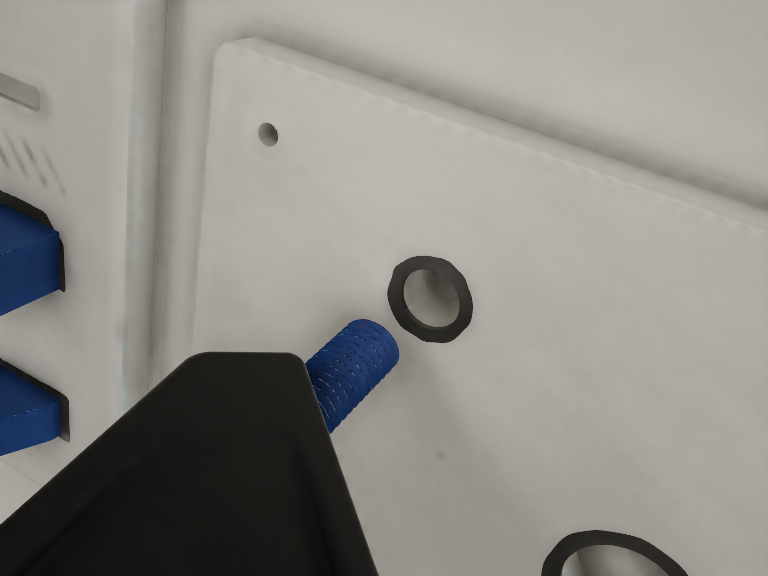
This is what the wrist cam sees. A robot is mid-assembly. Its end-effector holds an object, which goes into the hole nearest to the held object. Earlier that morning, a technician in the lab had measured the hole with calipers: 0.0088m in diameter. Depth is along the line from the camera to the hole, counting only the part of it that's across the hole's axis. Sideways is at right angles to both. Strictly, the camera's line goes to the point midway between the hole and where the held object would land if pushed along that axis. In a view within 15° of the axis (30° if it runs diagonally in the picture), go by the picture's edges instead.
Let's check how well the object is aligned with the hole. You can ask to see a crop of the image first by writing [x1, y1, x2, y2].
[260, 270, 470, 480]
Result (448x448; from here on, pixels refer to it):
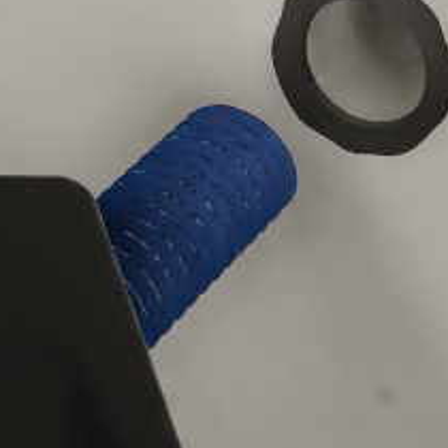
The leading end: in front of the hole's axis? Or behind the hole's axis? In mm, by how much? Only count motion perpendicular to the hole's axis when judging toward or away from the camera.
Behind, 4.5 mm
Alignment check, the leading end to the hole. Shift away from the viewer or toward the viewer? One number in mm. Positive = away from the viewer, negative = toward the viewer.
-4.5
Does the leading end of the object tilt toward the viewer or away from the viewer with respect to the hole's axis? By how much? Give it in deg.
Toward, 7°
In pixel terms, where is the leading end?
[239, 159]
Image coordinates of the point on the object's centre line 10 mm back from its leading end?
[144, 249]
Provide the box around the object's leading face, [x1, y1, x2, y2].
[183, 101, 297, 216]
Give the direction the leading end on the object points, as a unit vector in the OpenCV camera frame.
[0.52, -0.45, 0.72]
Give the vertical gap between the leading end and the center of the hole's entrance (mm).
9.9 mm
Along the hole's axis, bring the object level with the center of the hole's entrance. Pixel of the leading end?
[313, 95]
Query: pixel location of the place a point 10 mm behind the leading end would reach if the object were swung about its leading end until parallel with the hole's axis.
[152, 235]
